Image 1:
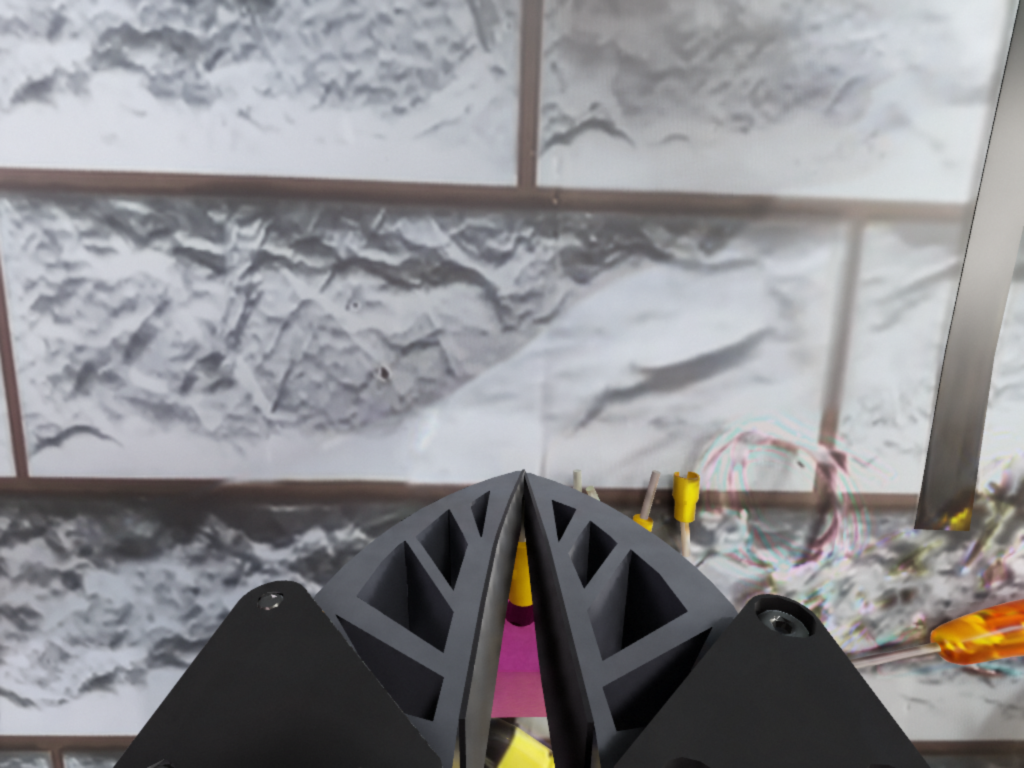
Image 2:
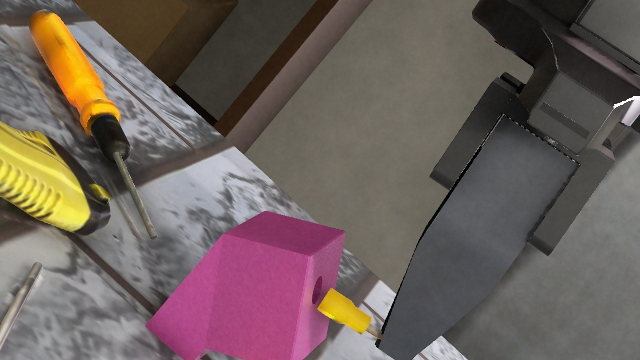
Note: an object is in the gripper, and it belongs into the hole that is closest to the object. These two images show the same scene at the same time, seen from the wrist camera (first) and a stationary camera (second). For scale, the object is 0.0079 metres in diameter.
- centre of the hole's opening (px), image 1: (520, 608)
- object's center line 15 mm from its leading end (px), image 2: (365, 325)
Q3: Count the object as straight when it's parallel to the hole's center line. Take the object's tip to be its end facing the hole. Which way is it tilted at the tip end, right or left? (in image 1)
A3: right
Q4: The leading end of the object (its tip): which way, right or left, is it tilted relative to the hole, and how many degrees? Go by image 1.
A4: Right, 13°
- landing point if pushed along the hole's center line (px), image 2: (315, 296)
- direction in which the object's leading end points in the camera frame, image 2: [-0.84, -0.54, 0.05]
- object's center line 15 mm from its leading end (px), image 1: (522, 542)
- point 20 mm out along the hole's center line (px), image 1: (531, 562)
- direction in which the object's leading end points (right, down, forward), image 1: [0.03, 0.95, 0.31]
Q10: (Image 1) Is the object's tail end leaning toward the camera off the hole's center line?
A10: no
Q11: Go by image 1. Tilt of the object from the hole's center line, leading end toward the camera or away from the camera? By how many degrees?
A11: toward, 19 deg
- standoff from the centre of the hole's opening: 2.7 mm
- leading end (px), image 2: (323, 298)
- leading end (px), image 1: (523, 595)
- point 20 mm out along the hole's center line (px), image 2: (379, 306)
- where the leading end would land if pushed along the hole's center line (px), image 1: (521, 600)
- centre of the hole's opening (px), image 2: (317, 290)
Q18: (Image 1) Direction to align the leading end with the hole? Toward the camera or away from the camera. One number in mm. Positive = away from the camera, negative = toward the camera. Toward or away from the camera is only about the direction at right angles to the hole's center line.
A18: -1.9
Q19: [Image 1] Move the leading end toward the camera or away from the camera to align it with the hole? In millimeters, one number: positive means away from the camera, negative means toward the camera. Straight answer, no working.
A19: -1.9
